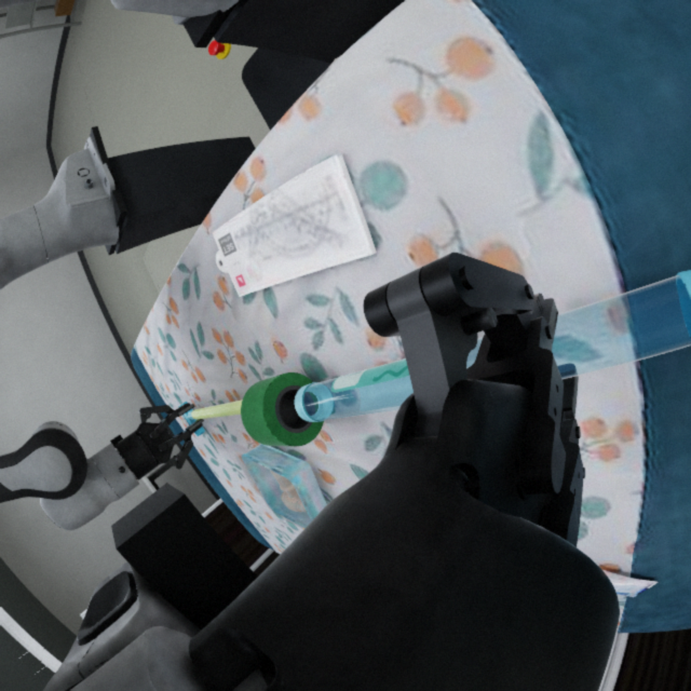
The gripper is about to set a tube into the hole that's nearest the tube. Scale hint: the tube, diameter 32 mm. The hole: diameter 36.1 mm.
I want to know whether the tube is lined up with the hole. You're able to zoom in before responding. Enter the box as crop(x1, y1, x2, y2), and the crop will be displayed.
crop(240, 290, 470, 520)
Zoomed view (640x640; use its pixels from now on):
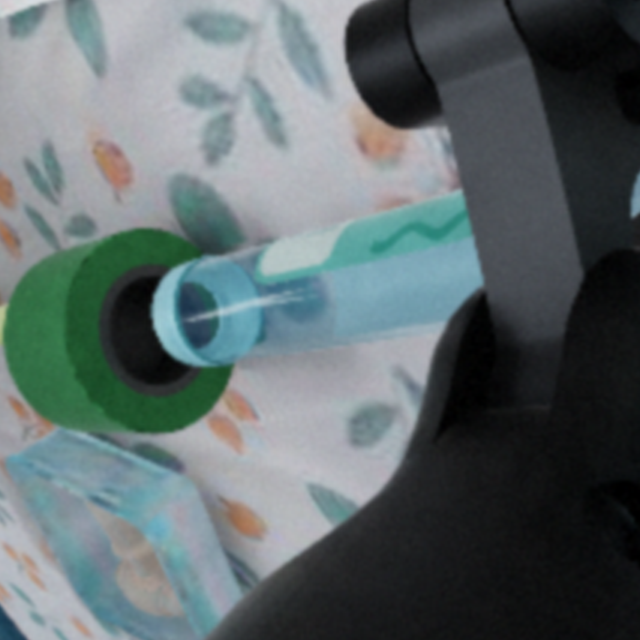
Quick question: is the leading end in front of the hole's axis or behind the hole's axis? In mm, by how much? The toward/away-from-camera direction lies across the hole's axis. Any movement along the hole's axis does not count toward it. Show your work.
Leading end at (192, 315), hole at (156, 330)
Gap along the axis ≈ 28.1 mm
Pushed straight in, it lands at (142, 323)
Its miss has a component of 13.3 px toward the viewer
Scale that way ≈ 2.57 px/mm
Offset = 13.3 / 2.57 = 5.2 mm
Answer: 5.2 mm in front
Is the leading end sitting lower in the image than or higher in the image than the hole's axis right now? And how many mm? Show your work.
Leading end at (192, 315), hole at (156, 330)
Gap along the axis ≈ 28.1 mm
Pushed straight in, it lands at (142, 323)
Its miss has a component of 8.8 px toward the top of the picture
Scale that way ≈ 3.08 px/mm
Offset = 8.8 / 3.08 = 2.9 mm
Answer: 2.9 mm higher
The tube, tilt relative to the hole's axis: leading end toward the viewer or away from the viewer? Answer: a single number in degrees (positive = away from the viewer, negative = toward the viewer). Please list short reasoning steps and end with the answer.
If it were straight, the tube would be seen about 36° from end-on
It's seen about 36° from end-on
Its tail end leans 36 - 36 = 0°
Answer: 0
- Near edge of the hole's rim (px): (109, 337)
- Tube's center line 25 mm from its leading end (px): (244, 305)
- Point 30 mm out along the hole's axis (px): (211, 322)
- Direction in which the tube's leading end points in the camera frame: [-0.66, 0.24, 0.72]
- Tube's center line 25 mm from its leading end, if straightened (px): (245, 306)
